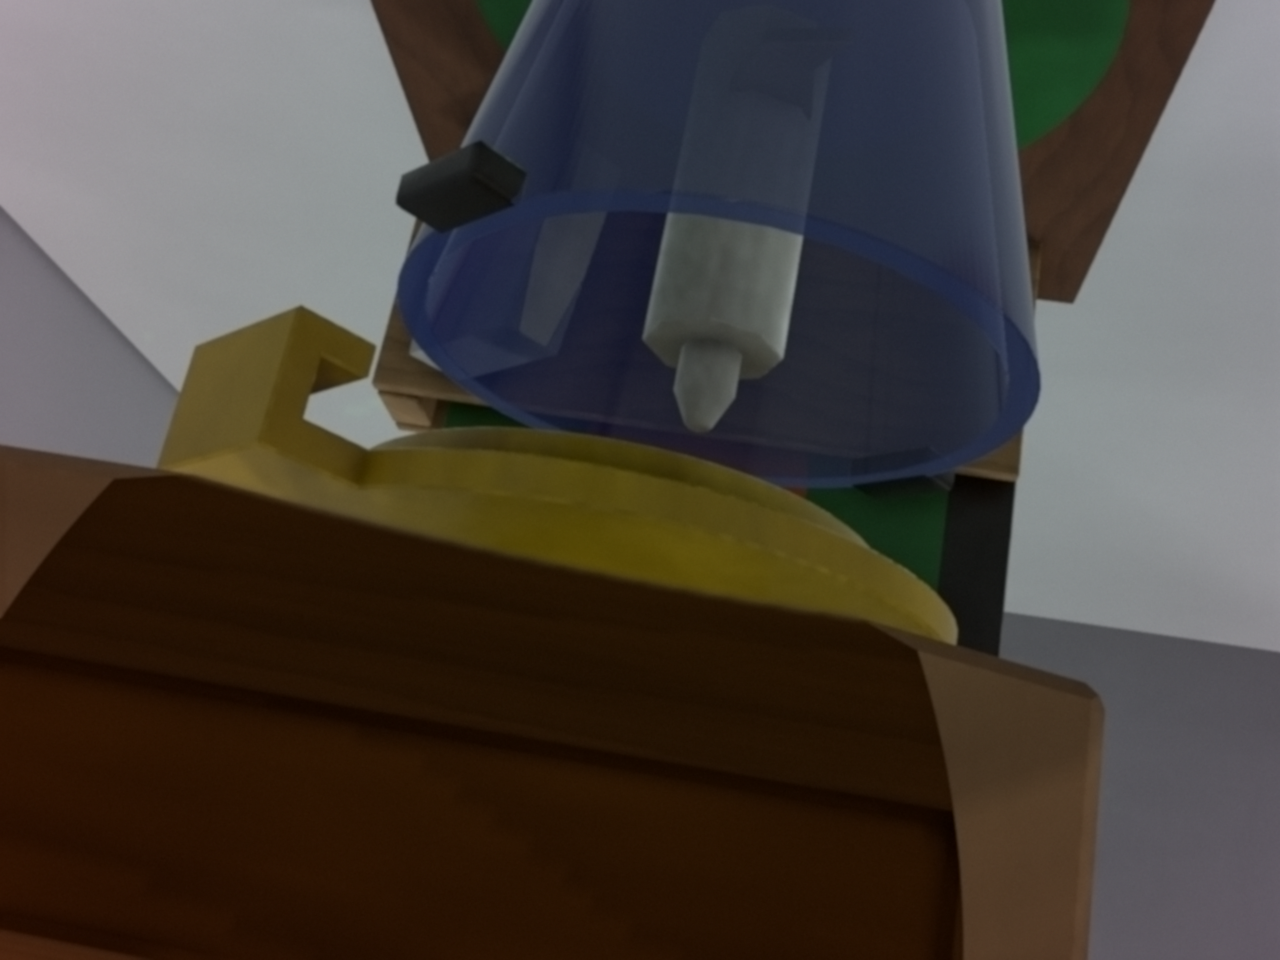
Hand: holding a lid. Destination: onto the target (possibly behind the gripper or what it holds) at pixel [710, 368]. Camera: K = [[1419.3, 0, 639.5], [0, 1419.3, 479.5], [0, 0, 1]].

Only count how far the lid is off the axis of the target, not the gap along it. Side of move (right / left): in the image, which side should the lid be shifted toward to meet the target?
Right
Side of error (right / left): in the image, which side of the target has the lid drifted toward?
Left
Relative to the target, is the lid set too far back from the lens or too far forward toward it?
Too far forward toward the lens, 1.0 mm.
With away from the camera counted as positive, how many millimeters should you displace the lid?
1.0 mm
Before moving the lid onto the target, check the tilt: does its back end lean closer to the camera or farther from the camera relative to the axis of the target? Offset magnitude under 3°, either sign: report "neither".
neither
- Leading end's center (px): (618, 507)
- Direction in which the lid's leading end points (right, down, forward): [0.18, -0.92, 0.34]
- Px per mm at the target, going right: 9.5
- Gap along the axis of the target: 17.5 mm
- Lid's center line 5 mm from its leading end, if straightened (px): (608, 553)
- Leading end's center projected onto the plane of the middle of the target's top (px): (648, 352)
